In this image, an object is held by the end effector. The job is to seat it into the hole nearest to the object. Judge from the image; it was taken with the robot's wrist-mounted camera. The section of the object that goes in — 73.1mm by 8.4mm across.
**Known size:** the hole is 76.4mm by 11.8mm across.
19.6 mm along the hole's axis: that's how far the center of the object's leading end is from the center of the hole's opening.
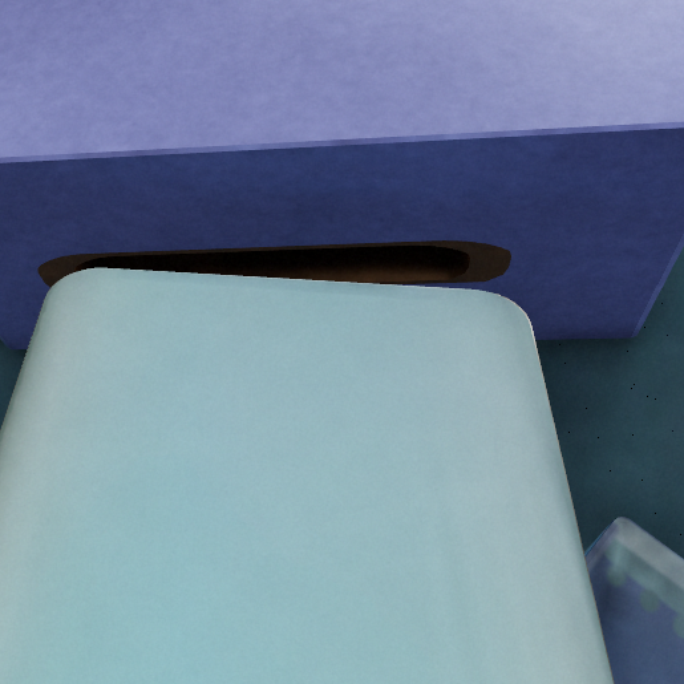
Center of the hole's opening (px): [267, 268]
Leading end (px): [287, 285]
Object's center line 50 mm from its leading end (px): [277, 599]
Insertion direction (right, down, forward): [0.04, -0.85, 0.52]
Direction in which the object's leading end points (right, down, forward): [0.03, -0.73, 0.69]
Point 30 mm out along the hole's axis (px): [259, 411]
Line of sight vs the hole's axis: 56°
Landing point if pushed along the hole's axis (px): [291, 187]
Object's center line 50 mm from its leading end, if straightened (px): [274, 626]
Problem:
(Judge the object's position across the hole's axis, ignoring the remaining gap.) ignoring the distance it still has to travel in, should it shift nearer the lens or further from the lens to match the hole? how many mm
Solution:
further from the lens, 24 mm
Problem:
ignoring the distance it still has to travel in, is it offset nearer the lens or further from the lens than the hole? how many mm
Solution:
nearer the lens, 24 mm
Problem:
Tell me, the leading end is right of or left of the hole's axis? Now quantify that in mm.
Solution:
Right, 4 mm
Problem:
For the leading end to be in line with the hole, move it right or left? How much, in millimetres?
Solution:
Left, 4 mm
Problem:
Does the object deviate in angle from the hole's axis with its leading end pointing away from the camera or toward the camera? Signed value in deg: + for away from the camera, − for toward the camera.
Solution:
+12
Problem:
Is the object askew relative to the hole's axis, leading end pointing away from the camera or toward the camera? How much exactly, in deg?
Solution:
Away, 12°
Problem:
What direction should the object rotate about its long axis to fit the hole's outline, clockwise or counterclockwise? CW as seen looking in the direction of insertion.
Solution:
Counterclockwise
